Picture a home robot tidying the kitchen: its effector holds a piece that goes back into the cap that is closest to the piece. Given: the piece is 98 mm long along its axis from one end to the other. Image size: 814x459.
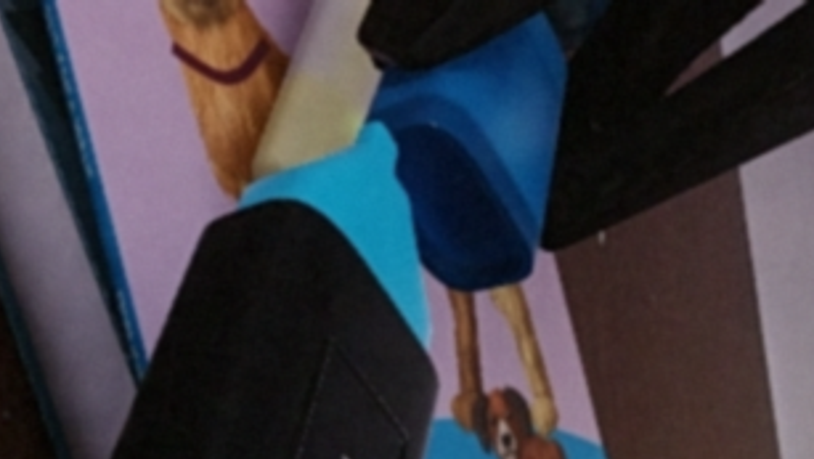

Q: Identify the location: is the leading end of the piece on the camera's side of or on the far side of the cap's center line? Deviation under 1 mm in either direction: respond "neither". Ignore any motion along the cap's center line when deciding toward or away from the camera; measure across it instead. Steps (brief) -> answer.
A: Leading end at (380, 134), cap at (446, 215)
Gap along the axis ≈ 4.5 mm
Pushed straight in, it lands at (391, 103)
Its miss has a component of 95.9 px towards the camera
Scale that way ≈ 6.82 px/mm
Offset = 95.9 / 6.82 = 14.1 mm
Answer: Camera's side
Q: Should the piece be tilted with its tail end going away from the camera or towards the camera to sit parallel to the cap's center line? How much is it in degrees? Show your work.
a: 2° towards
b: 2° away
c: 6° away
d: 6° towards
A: Leading end at (380, 134)
30 mm back along its center line: (312, 358)
If it were straight, that would be at (303, 377)
The difference has a component of 19.2 px towards the camera
At about 6.16 px/mm, that's 19.2 / 6.16 = 3.1 mm
Its tail end leans asin(3.1 / 30) = 6° that way, so its leading end points away from the camera
Answer: c
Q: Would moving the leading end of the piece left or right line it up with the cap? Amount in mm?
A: Right, 9.1 mm
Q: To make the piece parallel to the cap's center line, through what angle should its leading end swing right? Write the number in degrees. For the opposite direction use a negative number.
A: 1
